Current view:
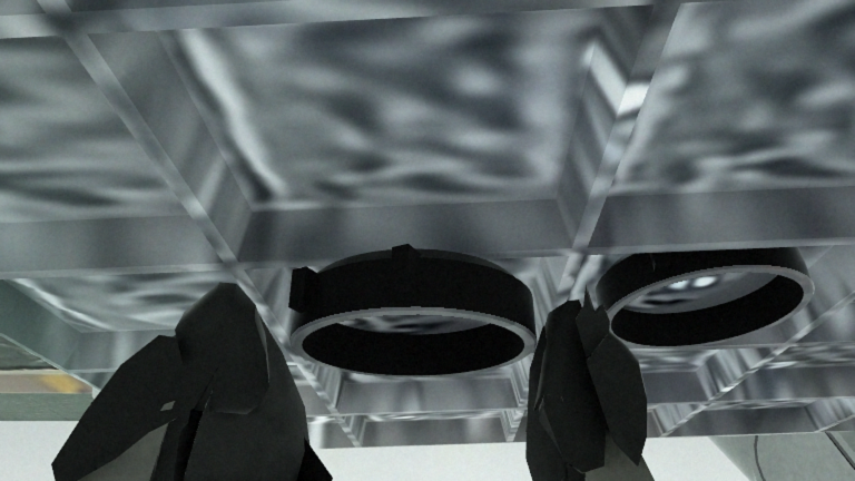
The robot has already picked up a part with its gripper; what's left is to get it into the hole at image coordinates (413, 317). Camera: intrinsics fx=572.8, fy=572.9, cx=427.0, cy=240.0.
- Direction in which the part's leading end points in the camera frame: [0.00, -0.90, 0.44]
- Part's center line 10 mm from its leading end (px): [413, 340]
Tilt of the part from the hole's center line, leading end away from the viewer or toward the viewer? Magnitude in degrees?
Toward, 5 degrees
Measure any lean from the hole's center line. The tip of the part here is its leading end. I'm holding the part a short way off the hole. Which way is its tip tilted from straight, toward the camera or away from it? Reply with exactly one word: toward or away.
toward
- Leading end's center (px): [414, 292]
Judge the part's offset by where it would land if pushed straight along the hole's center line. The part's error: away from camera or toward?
Toward the camera.
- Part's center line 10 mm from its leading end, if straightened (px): [414, 338]
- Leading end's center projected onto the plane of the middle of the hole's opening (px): [413, 270]
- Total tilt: 5 degrees
